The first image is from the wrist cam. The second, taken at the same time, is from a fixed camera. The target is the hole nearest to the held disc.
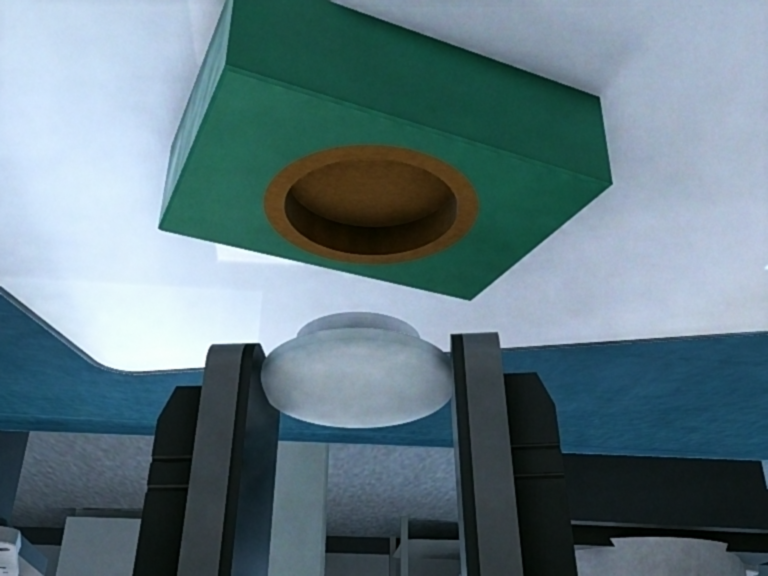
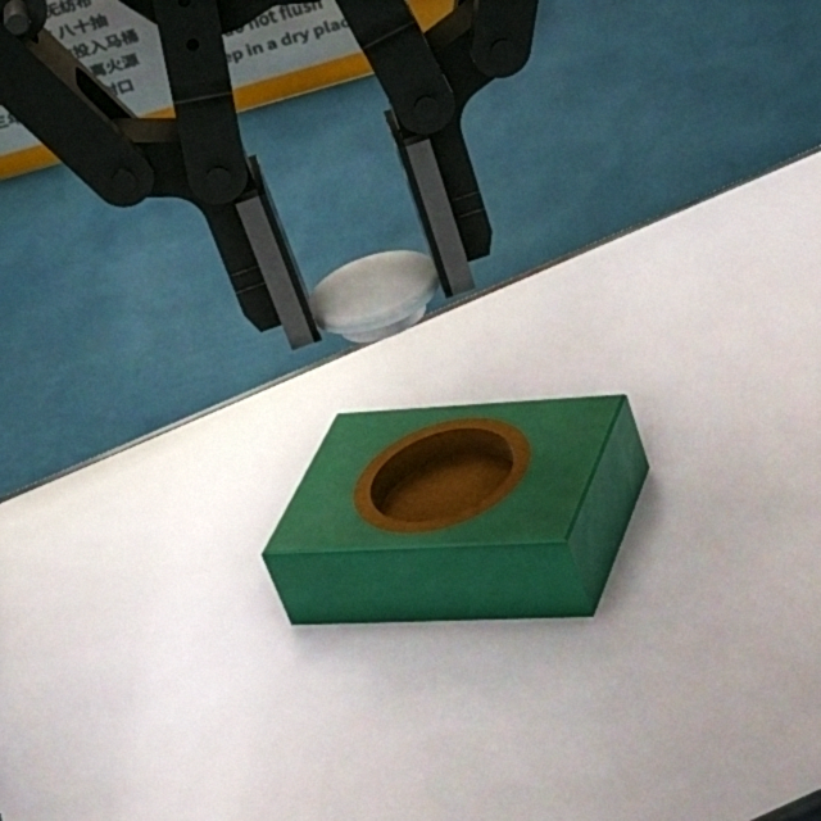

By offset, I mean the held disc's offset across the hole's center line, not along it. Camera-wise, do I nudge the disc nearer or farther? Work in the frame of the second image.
nearer

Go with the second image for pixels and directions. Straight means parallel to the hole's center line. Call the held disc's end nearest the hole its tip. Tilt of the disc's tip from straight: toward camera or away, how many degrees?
Toward, 3°

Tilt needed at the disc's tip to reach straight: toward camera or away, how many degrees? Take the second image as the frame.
Away, 3°

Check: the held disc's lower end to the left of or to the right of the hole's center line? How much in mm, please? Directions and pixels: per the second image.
0 mm

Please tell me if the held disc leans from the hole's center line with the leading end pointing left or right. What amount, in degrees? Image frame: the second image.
left, 1°

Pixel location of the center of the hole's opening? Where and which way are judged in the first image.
(371, 211)

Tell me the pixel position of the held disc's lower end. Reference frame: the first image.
(358, 342)

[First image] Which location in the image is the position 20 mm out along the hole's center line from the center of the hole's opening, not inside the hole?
(369, 306)

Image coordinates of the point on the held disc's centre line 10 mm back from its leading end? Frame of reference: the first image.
(357, 402)

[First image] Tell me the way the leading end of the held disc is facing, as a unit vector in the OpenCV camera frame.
[-0.01, -0.86, 0.52]

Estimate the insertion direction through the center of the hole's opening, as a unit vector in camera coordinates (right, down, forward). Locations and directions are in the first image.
[0.01, -0.88, 0.47]

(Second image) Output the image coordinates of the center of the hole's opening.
(441, 474)

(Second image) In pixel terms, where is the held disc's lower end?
(383, 318)

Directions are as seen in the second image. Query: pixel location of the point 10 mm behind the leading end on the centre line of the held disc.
(369, 278)

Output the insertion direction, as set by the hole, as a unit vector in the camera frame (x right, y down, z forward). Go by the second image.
[0.30, 0.80, 0.53]

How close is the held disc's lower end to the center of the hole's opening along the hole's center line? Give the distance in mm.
33 mm

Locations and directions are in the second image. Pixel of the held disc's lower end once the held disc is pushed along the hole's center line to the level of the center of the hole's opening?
(428, 440)

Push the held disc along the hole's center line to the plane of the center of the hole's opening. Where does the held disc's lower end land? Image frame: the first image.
(362, 165)
